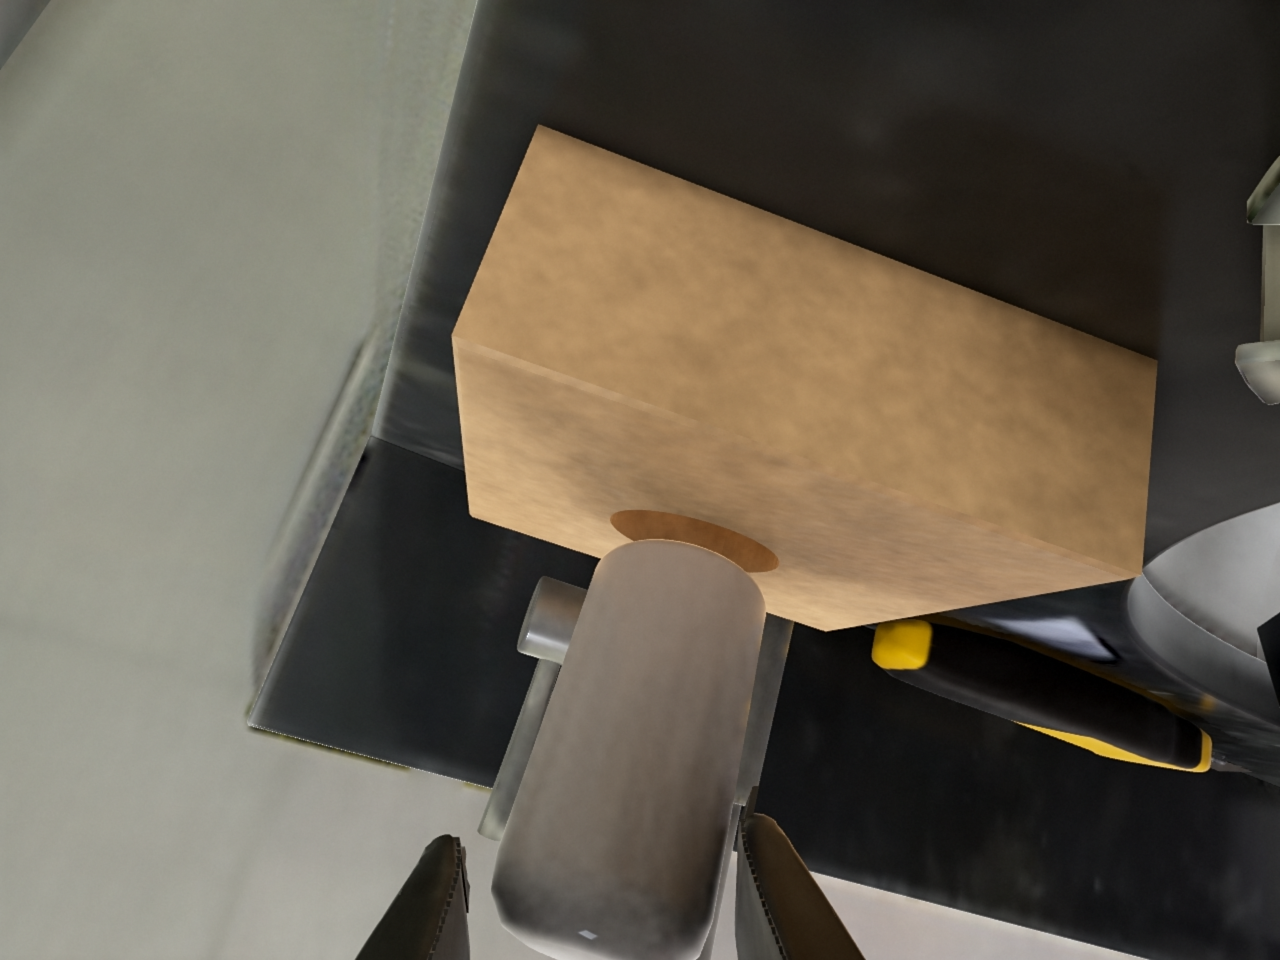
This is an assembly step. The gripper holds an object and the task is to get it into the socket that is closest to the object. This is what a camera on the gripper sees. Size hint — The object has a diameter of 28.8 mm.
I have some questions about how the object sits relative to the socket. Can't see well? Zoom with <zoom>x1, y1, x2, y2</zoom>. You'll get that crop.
<zoom>400, 360, 1000, 960</zoom>
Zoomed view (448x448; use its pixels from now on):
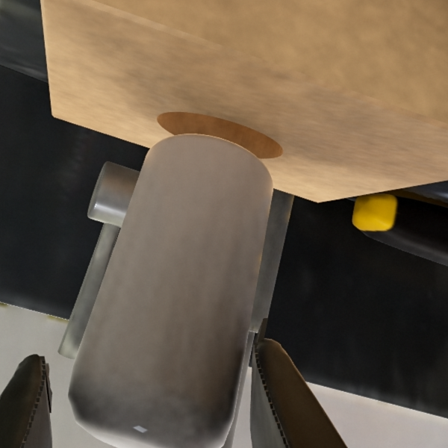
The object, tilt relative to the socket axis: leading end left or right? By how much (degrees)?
0°
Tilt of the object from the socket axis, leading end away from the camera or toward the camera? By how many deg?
away, 20°
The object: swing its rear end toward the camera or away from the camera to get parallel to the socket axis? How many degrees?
away, 20°
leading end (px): (209, 169)
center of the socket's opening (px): (218, 136)
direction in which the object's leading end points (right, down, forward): [0.25, -0.75, 0.61]
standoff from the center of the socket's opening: 8.3 mm
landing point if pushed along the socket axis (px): (219, 134)
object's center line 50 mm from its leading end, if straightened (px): (144, 413)
